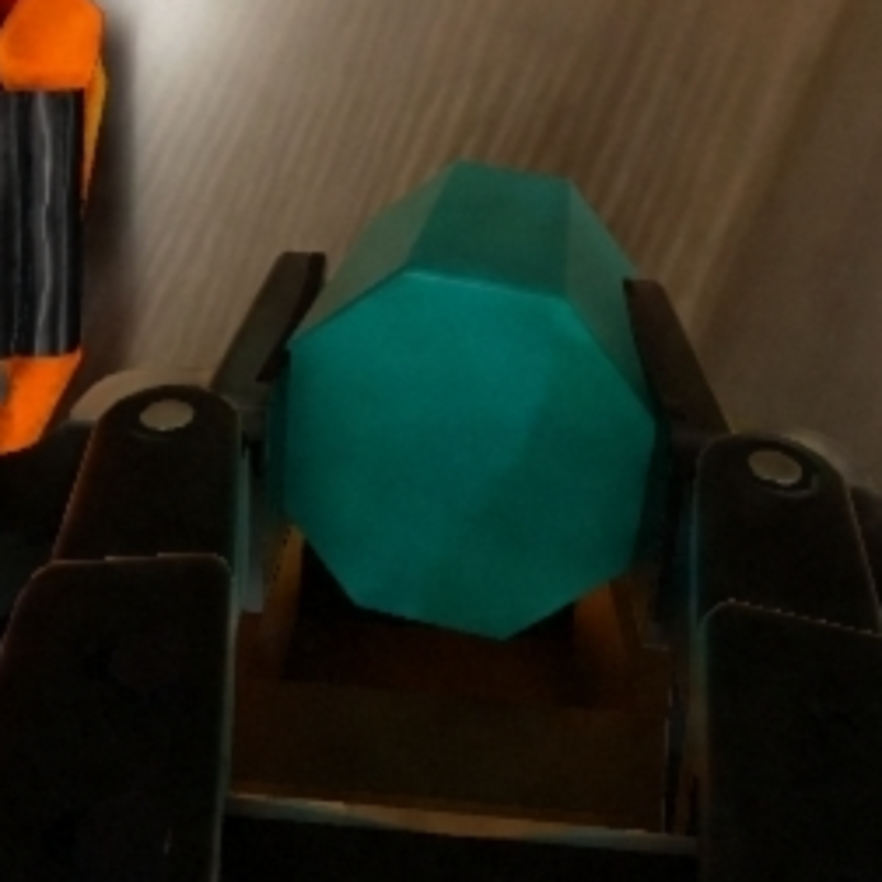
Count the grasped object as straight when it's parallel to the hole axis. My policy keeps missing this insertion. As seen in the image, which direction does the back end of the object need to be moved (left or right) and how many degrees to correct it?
Left, 3 degrees
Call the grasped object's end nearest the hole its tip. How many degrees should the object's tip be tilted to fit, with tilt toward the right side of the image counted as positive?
3°
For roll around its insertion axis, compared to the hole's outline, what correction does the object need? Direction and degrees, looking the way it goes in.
Counterclockwise 7°
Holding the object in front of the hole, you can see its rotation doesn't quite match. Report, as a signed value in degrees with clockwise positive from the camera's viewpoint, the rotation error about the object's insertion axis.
+7 degrees
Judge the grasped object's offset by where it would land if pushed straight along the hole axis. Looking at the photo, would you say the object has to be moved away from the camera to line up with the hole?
Yes
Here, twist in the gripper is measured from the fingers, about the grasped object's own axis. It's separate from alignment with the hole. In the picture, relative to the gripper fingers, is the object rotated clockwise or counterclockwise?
It's rotated clockwise.
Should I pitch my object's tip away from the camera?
No.
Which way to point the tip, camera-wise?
Toward the camera.
